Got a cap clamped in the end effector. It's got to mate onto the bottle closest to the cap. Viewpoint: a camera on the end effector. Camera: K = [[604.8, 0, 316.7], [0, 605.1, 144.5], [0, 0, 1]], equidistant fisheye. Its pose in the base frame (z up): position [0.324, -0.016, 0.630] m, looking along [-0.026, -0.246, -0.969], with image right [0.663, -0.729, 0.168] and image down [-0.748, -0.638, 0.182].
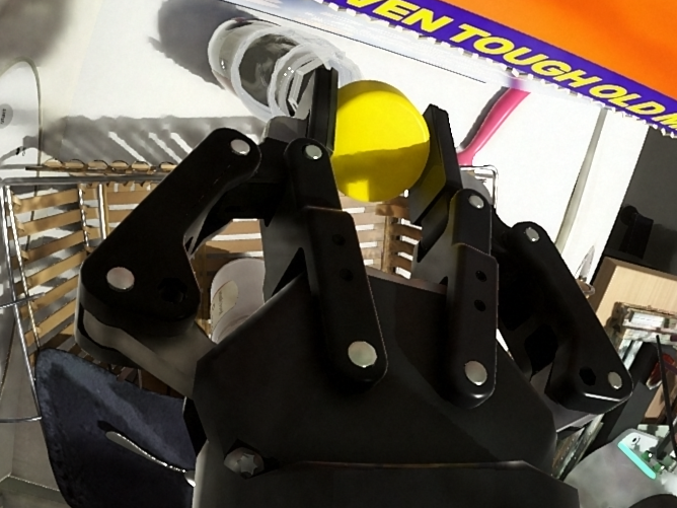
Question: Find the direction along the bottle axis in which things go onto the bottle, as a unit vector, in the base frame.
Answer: [0.00, 0.00, -1.00]
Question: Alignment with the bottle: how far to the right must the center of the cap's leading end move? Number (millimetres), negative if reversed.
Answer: -5.2
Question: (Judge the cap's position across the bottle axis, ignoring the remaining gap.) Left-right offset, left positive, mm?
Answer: -5.2 mm
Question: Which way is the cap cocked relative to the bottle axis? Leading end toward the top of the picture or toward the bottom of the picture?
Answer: Up
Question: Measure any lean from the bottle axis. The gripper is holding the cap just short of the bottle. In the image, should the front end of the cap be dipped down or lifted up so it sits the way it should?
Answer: down
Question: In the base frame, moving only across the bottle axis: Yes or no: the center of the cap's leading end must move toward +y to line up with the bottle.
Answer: Yes
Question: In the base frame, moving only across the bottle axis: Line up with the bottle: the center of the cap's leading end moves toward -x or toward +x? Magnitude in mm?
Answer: 2.9 mm +x
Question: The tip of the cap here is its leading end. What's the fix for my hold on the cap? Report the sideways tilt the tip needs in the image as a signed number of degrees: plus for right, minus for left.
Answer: -3°
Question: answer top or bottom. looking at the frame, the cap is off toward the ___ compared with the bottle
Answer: bottom
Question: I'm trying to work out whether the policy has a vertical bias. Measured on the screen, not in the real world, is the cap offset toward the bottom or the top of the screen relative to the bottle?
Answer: Bottom
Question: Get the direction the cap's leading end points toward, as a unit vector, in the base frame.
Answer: [0.12, 0.04, -0.99]
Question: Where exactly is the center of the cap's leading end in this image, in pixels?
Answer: [367, 134]
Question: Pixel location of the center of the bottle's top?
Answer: [332, 97]
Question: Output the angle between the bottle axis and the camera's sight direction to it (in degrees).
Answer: 13
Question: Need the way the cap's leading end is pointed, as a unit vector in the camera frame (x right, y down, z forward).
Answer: [-0.11, -0.30, 0.95]
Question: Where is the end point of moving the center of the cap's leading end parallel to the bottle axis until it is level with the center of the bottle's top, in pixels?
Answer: [346, 120]
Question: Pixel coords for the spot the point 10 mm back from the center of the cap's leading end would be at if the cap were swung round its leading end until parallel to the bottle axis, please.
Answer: [375, 139]
